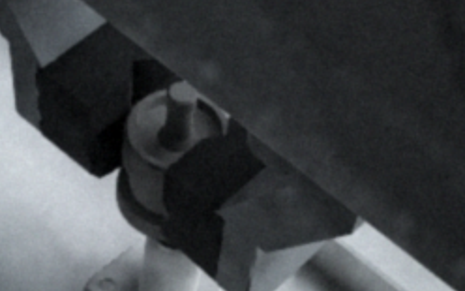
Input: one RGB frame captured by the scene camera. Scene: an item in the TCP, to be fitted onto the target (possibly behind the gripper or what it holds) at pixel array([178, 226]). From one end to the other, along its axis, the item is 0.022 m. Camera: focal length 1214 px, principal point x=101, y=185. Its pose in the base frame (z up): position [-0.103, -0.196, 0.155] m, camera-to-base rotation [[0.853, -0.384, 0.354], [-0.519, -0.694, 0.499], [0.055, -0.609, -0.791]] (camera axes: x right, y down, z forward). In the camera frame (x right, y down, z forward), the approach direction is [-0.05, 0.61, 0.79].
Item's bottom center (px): x=170, y=197
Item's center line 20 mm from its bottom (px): x=180, y=103
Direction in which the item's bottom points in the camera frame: [-0.02, 0.57, 0.82]
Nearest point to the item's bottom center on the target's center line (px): x=179, y=221
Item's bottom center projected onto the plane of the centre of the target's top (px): x=169, y=202

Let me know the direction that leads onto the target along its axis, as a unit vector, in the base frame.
[0.00, 0.00, -1.00]

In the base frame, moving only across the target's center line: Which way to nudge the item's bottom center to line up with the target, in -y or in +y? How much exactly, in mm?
-y, 3.9 mm

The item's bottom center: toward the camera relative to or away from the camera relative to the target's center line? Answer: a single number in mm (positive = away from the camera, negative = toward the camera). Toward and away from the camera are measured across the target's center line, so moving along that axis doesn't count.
3.7

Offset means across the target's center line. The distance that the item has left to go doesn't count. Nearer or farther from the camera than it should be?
farther

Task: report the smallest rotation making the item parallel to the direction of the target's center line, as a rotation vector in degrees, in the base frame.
[-1, 3, 0]

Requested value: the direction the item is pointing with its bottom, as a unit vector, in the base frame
[0.06, 0.02, -1.00]

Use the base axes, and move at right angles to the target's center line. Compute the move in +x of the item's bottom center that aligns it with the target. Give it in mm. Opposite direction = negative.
-1.1

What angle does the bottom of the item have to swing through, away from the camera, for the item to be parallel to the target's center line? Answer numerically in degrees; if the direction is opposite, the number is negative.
-2.9
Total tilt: 3.3°
